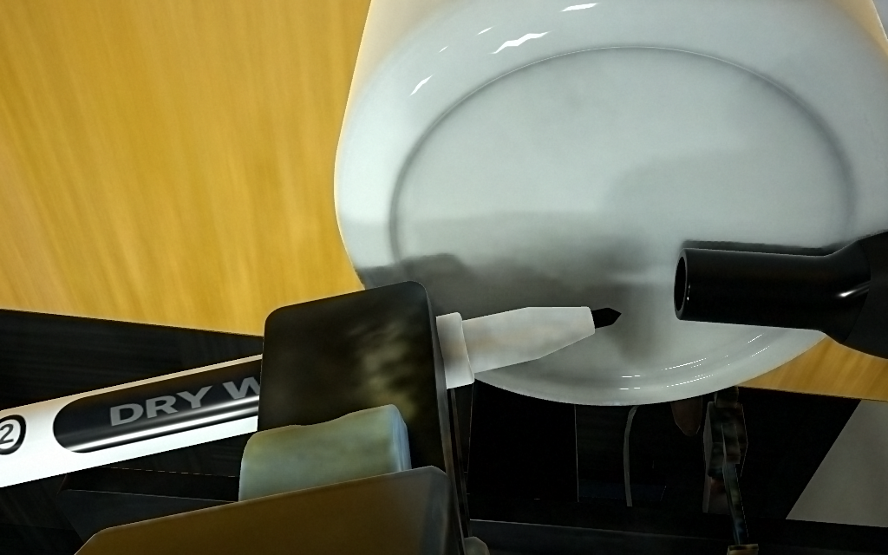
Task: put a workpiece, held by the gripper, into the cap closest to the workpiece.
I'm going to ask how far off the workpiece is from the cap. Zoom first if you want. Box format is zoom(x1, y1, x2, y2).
zoom(400, 210, 740, 550)
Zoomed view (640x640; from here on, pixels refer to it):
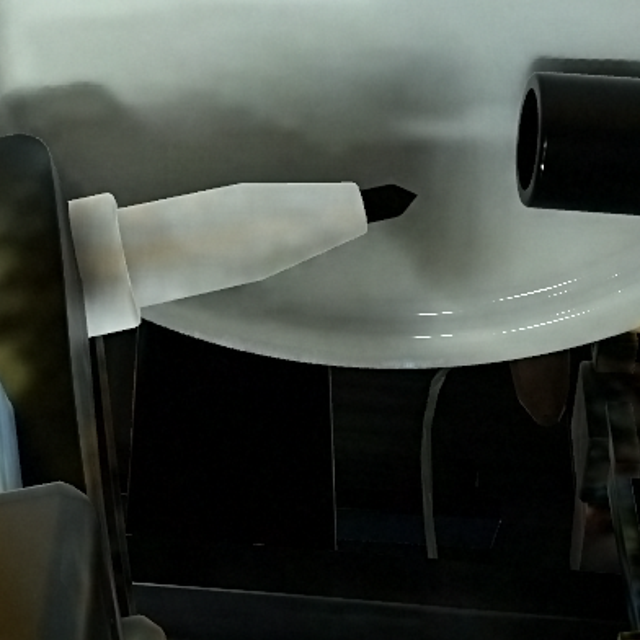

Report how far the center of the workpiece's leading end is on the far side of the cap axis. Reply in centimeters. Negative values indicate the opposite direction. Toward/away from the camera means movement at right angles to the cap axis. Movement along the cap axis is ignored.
-0.3

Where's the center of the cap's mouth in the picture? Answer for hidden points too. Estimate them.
[527, 139]

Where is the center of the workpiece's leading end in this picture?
[417, 195]

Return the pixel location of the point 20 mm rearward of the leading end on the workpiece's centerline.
[141, 255]

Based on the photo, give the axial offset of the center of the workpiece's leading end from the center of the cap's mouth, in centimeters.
0.8 cm

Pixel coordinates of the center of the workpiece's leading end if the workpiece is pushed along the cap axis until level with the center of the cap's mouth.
[532, 203]

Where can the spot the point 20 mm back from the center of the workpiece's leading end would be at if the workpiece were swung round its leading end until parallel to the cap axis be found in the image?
[135, 175]

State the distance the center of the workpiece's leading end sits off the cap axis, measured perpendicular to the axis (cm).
0.6 cm
